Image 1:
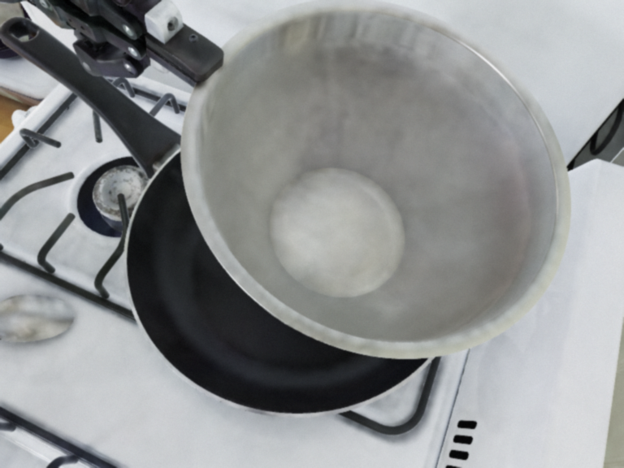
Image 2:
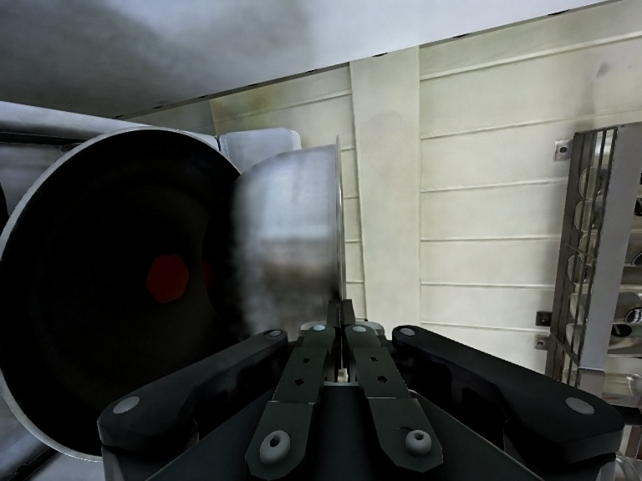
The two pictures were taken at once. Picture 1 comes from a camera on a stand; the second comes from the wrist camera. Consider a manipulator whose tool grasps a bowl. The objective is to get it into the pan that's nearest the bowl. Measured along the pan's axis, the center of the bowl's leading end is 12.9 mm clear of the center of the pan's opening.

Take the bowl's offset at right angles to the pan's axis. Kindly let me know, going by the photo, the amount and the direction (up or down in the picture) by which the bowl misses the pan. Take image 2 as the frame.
Up, 20.4 mm
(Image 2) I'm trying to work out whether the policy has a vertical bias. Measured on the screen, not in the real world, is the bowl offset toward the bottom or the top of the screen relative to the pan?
Top
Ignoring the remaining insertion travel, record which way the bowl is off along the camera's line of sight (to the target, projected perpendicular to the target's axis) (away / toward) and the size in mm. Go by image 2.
Away, 21.7 mm
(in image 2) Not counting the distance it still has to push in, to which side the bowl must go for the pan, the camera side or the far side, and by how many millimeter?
To the camera side, 21.7 mm.
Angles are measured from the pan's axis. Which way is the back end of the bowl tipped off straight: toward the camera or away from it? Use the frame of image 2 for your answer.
The back end is tipped away from the camera.
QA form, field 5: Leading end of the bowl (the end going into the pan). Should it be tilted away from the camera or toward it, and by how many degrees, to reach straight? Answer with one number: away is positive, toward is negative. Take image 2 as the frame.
11.6°
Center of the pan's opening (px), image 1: (299, 236)
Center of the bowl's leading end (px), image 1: (338, 229)
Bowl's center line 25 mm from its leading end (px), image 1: (346, 216)
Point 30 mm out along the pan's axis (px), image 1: (299, 216)
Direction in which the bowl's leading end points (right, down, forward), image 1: [-0.18, 0.35, 0.92]
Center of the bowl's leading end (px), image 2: (230, 257)
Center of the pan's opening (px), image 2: (203, 278)
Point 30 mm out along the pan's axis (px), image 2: (230, 278)
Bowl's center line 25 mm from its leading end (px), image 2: (254, 256)
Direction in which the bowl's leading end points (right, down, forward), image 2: [-0.99, 0.03, 0.10]
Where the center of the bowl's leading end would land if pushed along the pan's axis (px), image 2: (220, 257)
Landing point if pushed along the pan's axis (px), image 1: (337, 237)
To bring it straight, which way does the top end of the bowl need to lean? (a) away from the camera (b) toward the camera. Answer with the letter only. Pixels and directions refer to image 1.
a
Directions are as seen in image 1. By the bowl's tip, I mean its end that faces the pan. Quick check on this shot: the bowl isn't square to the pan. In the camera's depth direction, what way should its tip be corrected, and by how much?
Toward the camera, 6.7°
